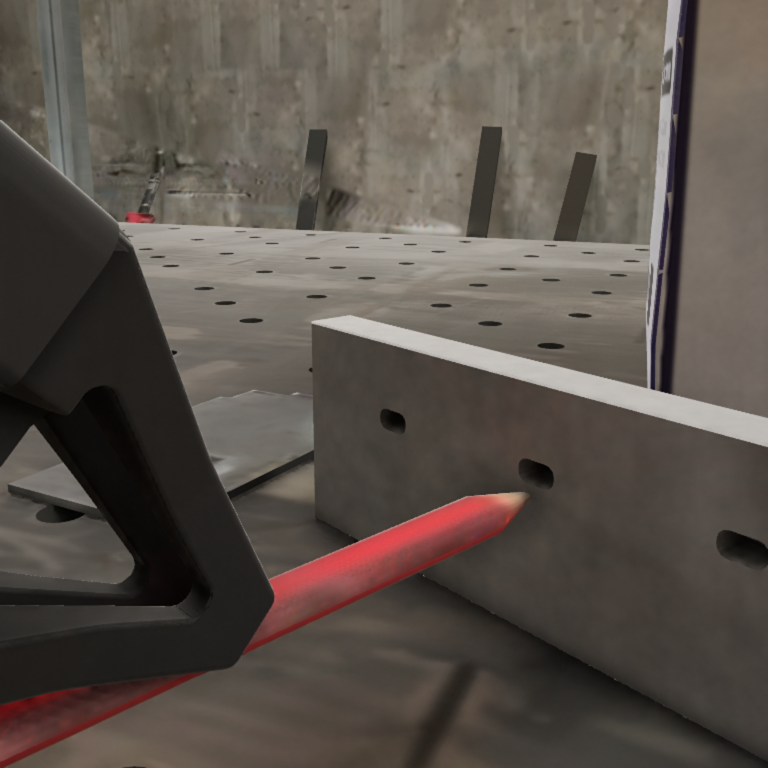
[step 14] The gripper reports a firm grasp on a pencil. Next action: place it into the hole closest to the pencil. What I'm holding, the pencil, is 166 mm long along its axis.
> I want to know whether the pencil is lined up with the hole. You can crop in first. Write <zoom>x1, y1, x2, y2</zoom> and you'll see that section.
<zoom>410, 420, 590, 600</zoom>
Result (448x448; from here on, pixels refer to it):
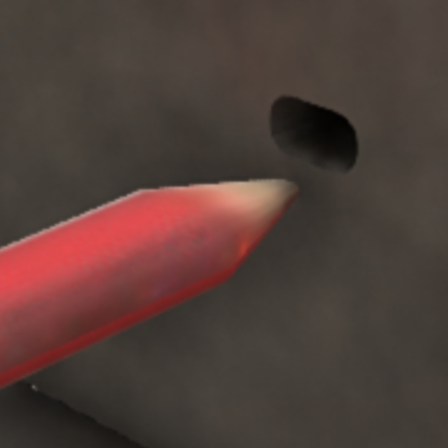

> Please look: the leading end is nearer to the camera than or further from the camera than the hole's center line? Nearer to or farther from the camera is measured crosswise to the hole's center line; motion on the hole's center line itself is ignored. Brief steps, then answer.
Leading end at [288, 187], hole at [312, 134]
Gap along the axis ≈ 3.0 mm
Pushed straight in, it lands at [309, 179]
Its miss has a component of 19.3 px further from the camera
Scale that way ≈ 7.64 px/mm
Offset = 19.3 / 7.64 = 2.5 mm
Answer: further

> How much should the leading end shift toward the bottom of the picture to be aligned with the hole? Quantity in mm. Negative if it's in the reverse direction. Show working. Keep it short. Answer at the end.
Leading end at [288, 187], hole at [312, 134]
Gap along the axis ≈ 3.0 mm
Pushed straight in, it lands at [309, 179]
Its miss has a component of 41.5 px toward the bottom of the picture
Scale that way ≈ 10.75 px/mm
Offset = 41.5 / 10.75 = 3.9 mm
Answer: -3.9
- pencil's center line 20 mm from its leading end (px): [140, 253]
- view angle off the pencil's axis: 45°
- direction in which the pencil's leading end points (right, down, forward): [0.75, -0.21, 0.63]
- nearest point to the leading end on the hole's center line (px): [291, 141]
